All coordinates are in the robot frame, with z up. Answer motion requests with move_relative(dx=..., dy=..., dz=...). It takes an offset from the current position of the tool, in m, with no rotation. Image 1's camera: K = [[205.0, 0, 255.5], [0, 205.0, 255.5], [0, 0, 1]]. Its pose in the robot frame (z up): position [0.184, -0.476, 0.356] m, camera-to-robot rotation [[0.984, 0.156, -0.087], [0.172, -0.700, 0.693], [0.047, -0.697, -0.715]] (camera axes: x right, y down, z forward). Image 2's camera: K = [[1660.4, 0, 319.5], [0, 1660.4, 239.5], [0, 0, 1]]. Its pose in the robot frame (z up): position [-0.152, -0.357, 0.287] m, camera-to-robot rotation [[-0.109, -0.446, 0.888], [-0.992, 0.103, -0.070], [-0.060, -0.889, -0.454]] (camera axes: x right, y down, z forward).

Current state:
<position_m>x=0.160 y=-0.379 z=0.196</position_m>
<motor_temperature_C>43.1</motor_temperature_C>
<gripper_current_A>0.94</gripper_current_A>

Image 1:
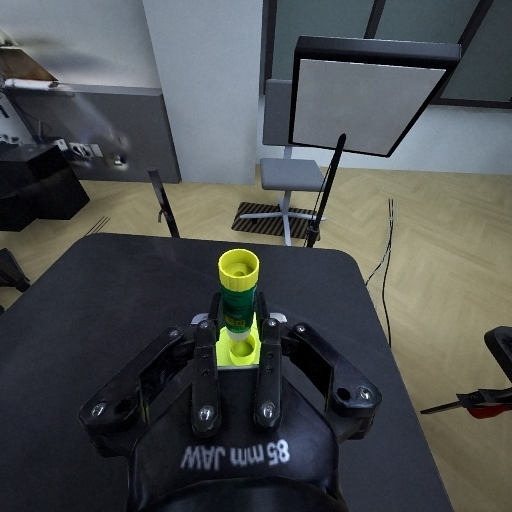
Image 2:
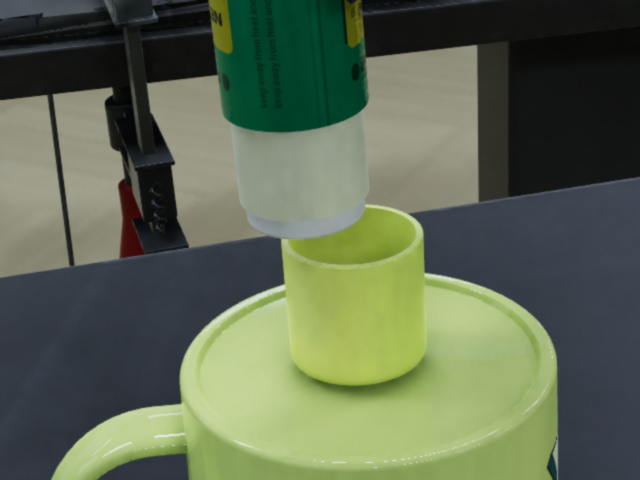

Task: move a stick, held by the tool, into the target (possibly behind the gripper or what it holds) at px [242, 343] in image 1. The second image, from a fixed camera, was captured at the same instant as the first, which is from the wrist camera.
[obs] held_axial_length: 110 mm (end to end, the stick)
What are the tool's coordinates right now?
x=0.160 y=-0.379 z=0.196
